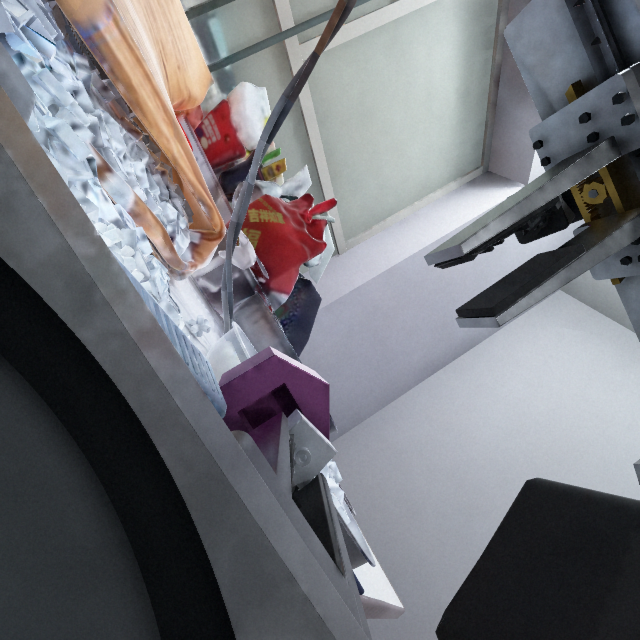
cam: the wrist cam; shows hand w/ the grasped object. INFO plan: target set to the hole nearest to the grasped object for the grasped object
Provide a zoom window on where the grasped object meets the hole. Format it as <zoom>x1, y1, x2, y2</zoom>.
<zoom>190, 350, 390, 550</zoom>
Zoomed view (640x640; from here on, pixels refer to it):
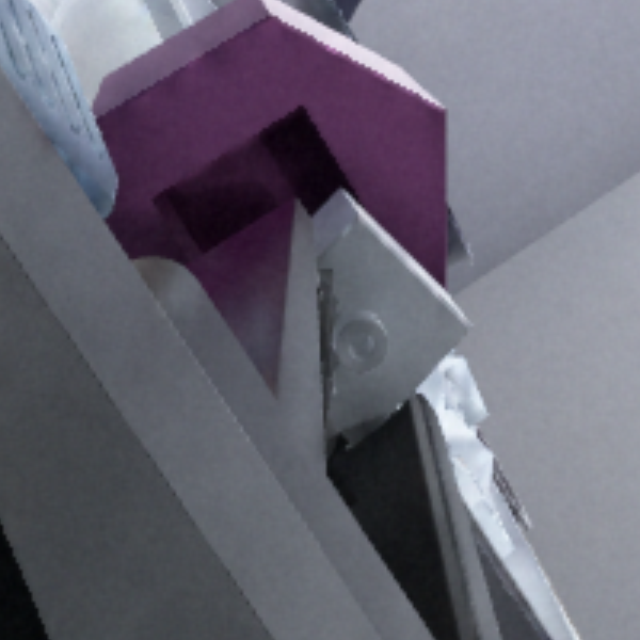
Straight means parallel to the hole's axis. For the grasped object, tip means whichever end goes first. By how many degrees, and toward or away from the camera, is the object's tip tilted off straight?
2 degrees, away from the camera.
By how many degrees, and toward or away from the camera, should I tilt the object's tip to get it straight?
2 degrees, toward the camera.
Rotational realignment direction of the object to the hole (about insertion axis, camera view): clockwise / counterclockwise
clockwise
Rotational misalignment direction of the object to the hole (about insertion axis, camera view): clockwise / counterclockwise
counterclockwise
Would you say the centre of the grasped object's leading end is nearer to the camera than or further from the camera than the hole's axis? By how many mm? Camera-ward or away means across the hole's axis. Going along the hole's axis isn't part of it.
10 mm further
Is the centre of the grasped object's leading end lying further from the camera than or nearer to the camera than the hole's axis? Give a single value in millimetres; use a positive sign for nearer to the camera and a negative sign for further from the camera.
-10
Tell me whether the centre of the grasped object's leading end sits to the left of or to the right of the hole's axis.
Right
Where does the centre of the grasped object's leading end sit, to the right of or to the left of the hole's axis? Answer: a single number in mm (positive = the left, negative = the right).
-5
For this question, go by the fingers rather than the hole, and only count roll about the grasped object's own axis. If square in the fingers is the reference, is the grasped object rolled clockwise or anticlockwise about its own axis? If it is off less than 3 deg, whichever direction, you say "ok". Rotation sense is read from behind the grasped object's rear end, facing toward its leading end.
Anticlockwise
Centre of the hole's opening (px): (271, 222)
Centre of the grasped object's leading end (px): (338, 296)
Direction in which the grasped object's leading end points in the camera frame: [-0.22, 0.02, 0.98]
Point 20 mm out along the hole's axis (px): (286, 284)
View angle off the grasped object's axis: 20 deg
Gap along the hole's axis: 3 mm
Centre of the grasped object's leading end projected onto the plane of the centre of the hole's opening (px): (335, 287)
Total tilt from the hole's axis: 3 deg
